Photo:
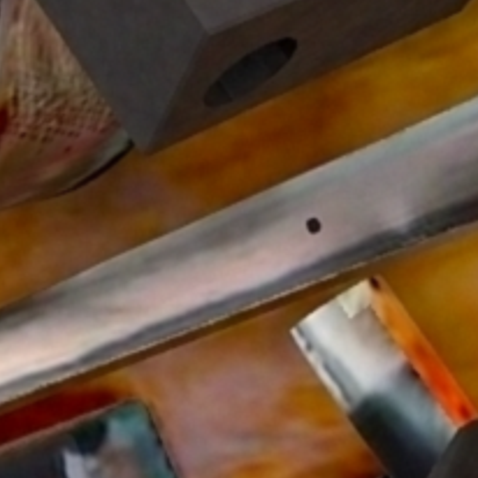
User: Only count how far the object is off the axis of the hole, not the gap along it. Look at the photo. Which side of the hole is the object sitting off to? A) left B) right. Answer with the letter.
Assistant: A

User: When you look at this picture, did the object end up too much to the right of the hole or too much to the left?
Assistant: left

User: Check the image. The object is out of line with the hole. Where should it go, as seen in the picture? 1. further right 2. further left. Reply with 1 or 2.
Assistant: 1
